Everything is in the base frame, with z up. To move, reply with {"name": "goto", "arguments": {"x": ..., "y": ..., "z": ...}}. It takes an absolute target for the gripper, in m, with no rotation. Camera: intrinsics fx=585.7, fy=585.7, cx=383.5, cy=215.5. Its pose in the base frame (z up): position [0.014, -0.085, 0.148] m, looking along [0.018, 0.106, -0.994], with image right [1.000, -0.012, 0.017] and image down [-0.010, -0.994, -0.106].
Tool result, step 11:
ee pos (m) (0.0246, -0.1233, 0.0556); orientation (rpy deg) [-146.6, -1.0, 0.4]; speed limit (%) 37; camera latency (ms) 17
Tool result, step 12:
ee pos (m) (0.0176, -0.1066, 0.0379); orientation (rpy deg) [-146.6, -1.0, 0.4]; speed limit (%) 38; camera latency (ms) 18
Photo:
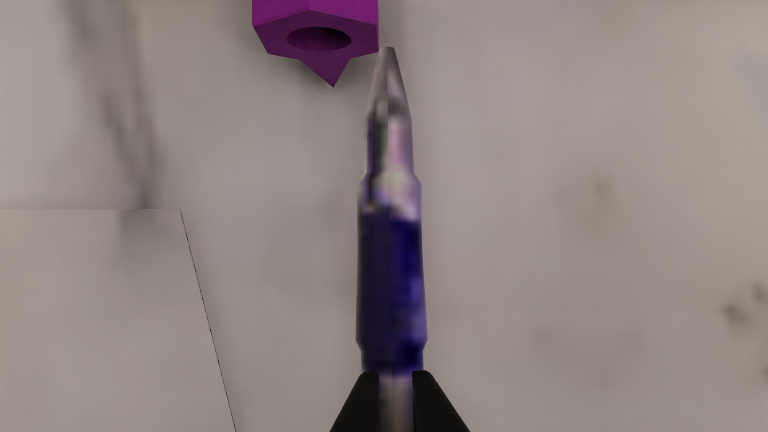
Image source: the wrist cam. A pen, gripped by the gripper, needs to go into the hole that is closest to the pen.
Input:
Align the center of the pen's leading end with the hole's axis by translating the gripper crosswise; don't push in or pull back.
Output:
{"name": "goto", "arguments": {"x": 0.0038, "y": -0.1066, "z": 0.0289}}

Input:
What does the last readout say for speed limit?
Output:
38%
